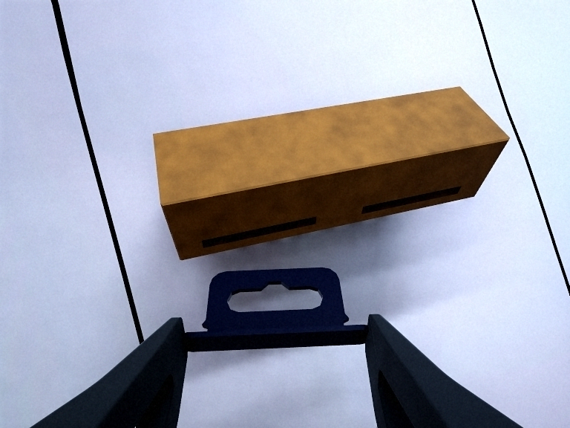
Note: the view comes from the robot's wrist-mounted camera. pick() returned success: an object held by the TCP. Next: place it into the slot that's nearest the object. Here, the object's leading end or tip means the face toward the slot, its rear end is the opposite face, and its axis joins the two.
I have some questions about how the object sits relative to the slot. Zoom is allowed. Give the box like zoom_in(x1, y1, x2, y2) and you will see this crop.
zoom_in(170, 140, 400, 370)
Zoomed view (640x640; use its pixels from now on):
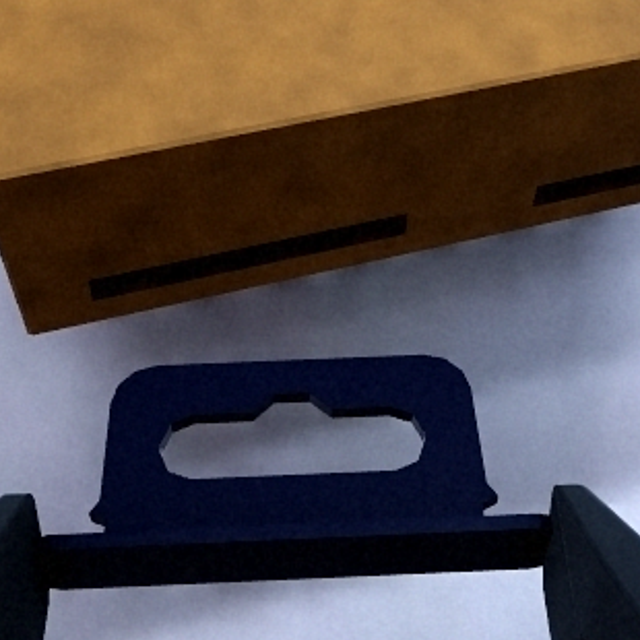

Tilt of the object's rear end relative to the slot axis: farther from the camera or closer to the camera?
closer

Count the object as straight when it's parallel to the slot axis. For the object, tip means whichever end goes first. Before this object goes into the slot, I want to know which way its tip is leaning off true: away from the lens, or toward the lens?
Away from the lens

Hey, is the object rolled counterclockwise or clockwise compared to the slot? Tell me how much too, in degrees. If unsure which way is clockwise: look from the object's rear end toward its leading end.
1 degree counterclockwise

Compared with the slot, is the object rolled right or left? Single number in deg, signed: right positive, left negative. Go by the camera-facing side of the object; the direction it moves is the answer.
-1

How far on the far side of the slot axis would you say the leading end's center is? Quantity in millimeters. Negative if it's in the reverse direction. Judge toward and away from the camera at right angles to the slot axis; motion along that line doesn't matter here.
-7.6
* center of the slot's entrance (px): (252, 256)
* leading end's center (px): (290, 364)
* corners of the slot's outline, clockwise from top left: (87, 281), (407, 213), (405, 234), (92, 301)
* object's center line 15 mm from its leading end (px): (293, 478)
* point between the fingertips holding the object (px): (295, 534)
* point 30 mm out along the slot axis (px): (312, 454)
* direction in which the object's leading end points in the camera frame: [-0.04, -0.72, 0.69]
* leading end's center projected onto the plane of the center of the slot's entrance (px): (247, 222)
